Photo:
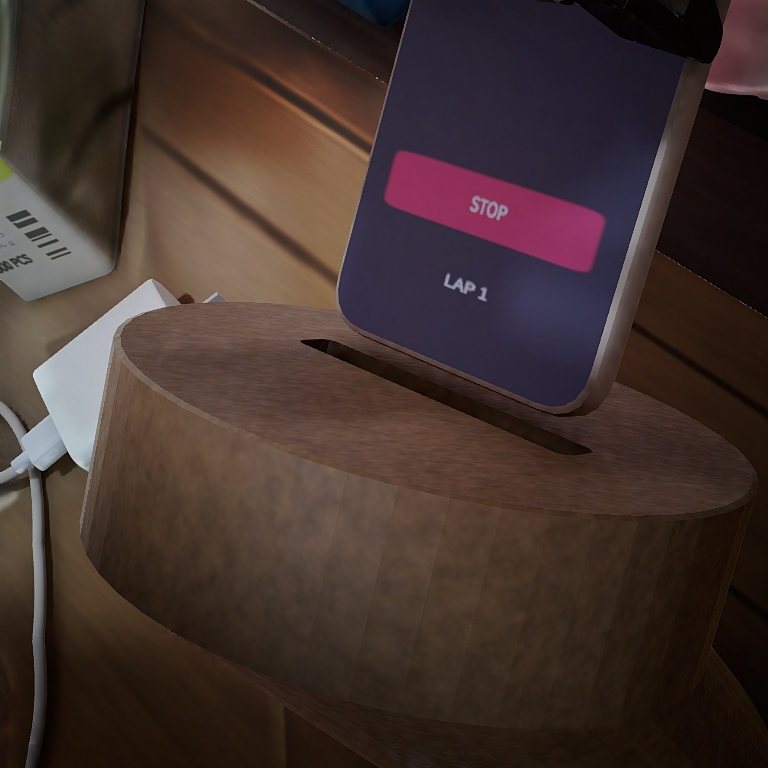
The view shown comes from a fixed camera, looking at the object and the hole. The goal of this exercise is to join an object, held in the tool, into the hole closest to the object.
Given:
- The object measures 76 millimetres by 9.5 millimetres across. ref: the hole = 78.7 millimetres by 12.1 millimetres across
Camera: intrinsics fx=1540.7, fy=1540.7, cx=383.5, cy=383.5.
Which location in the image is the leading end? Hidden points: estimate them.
(455, 374)
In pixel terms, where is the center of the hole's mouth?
(437, 392)
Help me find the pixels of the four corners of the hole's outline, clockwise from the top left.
(294, 340), (329, 338), (597, 452), (565, 456)
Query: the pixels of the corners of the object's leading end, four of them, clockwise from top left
(341, 330), (364, 331), (579, 422), (558, 423)
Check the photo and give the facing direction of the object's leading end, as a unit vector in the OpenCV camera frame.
[-0.26, 0.94, 0.20]
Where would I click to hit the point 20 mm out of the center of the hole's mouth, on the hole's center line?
(458, 306)
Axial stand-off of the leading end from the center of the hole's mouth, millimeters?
3.1 mm
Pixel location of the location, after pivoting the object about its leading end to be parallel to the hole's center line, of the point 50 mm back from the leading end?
(506, 156)
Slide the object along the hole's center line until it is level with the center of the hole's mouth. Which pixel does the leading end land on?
(452, 387)
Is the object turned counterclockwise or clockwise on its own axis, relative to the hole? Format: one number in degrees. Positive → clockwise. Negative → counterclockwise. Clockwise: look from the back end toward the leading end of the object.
0
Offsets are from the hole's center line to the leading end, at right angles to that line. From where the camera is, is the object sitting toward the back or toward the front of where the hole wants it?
back
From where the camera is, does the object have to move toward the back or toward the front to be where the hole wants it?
front
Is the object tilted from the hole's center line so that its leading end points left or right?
left
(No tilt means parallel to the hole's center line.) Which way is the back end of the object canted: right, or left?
It's canted right.
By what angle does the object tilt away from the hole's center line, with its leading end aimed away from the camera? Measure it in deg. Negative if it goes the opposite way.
-2
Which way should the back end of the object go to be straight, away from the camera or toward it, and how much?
Toward the camera, 2 degrees.
